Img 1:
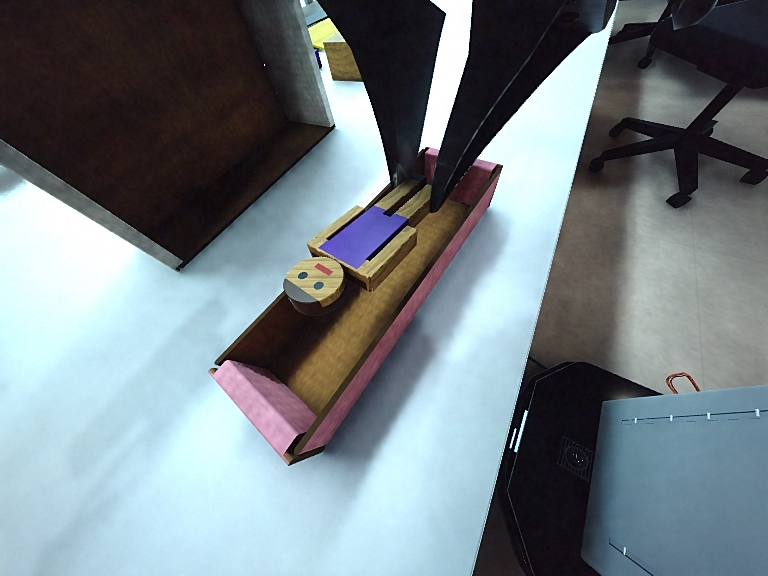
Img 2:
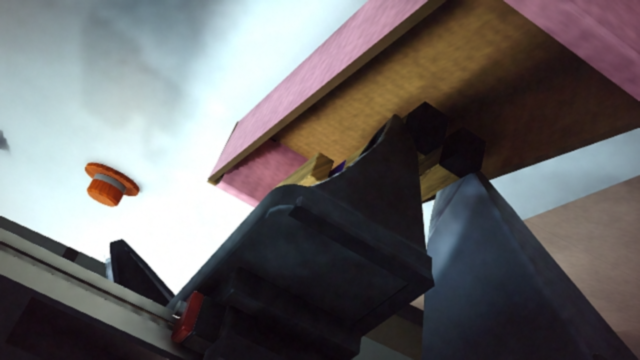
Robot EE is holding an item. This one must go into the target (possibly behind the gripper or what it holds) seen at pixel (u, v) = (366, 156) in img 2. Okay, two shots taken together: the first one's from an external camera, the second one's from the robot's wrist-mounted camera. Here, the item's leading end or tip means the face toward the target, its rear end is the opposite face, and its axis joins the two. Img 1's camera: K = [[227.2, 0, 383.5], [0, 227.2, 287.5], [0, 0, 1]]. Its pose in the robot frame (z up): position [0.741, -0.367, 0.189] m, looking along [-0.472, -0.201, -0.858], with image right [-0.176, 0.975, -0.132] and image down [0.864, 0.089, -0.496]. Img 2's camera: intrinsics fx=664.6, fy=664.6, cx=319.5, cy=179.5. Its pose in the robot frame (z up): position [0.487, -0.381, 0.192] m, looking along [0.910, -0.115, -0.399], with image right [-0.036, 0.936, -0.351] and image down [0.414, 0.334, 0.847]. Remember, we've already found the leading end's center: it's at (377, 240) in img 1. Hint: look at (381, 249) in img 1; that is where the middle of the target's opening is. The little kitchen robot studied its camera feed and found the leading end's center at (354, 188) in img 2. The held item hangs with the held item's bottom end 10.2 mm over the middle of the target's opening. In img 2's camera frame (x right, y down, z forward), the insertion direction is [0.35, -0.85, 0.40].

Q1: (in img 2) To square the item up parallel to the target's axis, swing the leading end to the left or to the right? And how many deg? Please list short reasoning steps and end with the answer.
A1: Leading end at (354, 188)
10 mm back along its center line: (346, 215)
If it were straight, that would be at (343, 216)
The difference has a component of 1.6 px to the right
At about 3.36 px/mm, that's 1.6 / 3.36 = 0.5 mm
Its rear end leans asin(0.5 / 10) = 3° that way, so its leading end points to the left
So: Right, 3°
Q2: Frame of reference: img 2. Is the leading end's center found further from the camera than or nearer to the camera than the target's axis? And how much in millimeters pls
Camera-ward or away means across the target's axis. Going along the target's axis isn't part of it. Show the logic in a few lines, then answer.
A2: Img 2: leading end at (354, 188), target at (366, 156)
Img 1: leading end at (377, 240), target at (381, 249)
Let g be the gap along the axis, d the offset away from img 2's camera, and s the offset to the right in img 2
s ≈ 0.2 mm
In img 2 it looks 10.2 mm out along the axis: 0.89 g + 0.45 d = 10.2
In img 1 it looks 4.8 mm out along the axis: 0.65 g - 0.7 d - 0.31 s = 4.8
Solving: g = 10.2 mm, d = 2.5 mm
So: Further, 2.5 mm
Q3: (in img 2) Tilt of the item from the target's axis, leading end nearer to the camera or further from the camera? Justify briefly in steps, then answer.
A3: Leading end at (354, 188)
10 mm back along its center line: (346, 215)
If it were straight, that would be at (343, 216)
The difference has a component of 1.8 px nearer to the camera
At about 1.23 px/mm, that's 1.8 / 1.23 = 1.5 mm
Its rear end leans asin(1.5 / 10) = 9° that way, so its leading end points further from the camera
So: Further
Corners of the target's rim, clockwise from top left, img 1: (421, 152), (496, 171), (302, 439), (224, 356)
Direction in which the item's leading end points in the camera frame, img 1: [0.05, 0.61, 0.79]
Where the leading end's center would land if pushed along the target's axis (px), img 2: (365, 160)
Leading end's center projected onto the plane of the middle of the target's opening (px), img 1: (380, 253)
